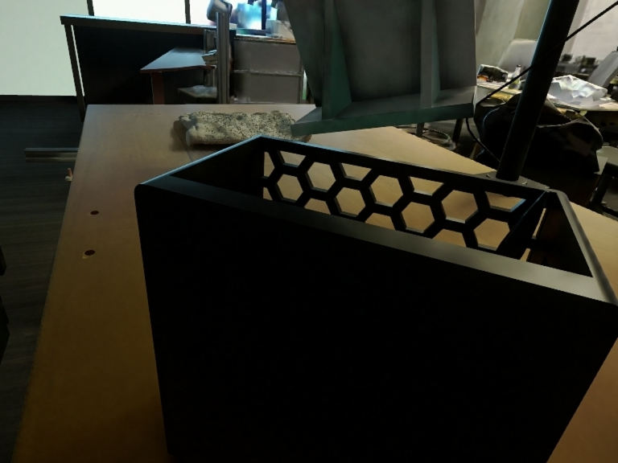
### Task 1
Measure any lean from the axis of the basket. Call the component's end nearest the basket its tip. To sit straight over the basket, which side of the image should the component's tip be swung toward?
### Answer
Left
